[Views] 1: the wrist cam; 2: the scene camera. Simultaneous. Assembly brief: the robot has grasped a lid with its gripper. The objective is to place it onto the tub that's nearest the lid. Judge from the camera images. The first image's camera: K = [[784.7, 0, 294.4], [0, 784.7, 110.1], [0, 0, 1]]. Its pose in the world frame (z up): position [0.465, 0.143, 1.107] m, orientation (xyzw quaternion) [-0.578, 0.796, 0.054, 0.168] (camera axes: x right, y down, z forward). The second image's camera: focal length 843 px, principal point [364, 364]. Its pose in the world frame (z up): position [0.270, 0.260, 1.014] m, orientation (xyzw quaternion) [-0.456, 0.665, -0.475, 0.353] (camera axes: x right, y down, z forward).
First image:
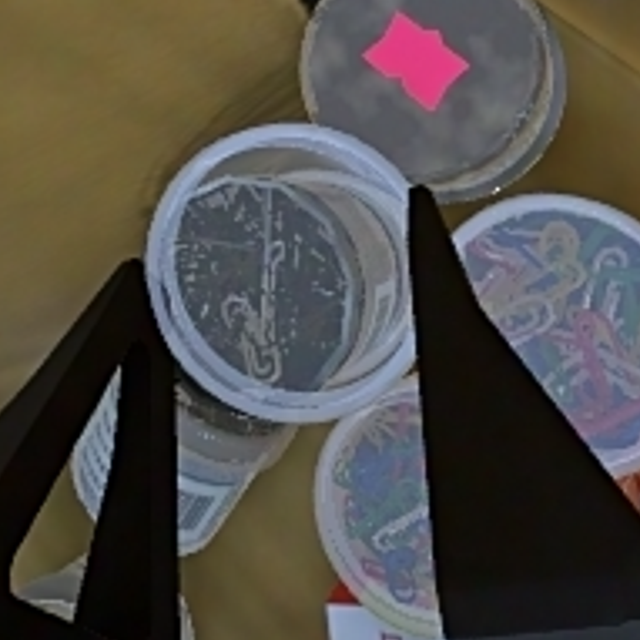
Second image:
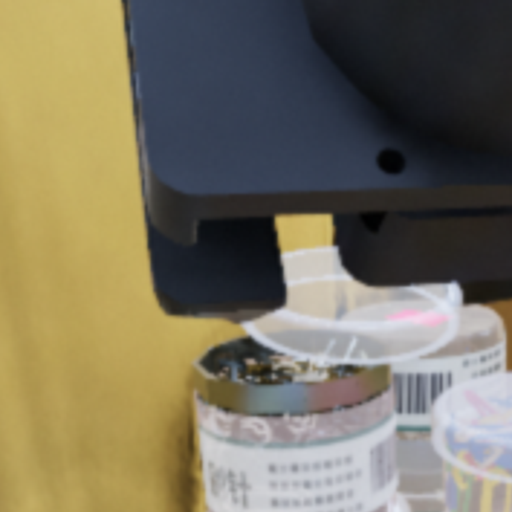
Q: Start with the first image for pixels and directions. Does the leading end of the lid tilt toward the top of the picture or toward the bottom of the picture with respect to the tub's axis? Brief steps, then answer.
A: Leading end at [294, 265]
10 mm back along its center line: [280, 279]
If it were straight, that would be at [276, 270]
The difference has a component of 10.1 px toward the bottom of the picture
At about 5.62 px/mm, that's 10.1 / 5.62 = 1.8 mm
Its back end leans asin(1.8 / 10) = 10° that way, so its leading end points toward the top of the picture
So: up

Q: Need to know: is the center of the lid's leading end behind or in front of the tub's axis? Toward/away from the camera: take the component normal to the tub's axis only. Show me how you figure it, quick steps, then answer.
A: The first image: leading end at [294, 265], tub at [239, 293]
The second image: leading end at [350, 315], tub at [293, 354]
Let g be the gap along the axis, d the offset away from the first image's camera, and s the offset downward in the first image
s ≈ -2.7 mm
In the first image it looks -11.5 mm out along the axis: 0.41 g + 0.91 d + 0.02 s = -11.5
In the second image it looks 9.1 mm out along the axis: 0.96 g - 0.06 d - 0.28 s = 9.1
Solving: g = 7.7 mm, d = -16.0 mm
So: in front
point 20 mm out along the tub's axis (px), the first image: [196, 305]
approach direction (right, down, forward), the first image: [0.33, 0.11, 0.94]
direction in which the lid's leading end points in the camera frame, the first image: [0.26, -0.06, 0.96]
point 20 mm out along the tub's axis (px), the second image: [288, 275]
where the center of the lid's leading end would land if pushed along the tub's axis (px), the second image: [351, 344]
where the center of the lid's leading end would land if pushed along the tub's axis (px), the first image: [306, 262]
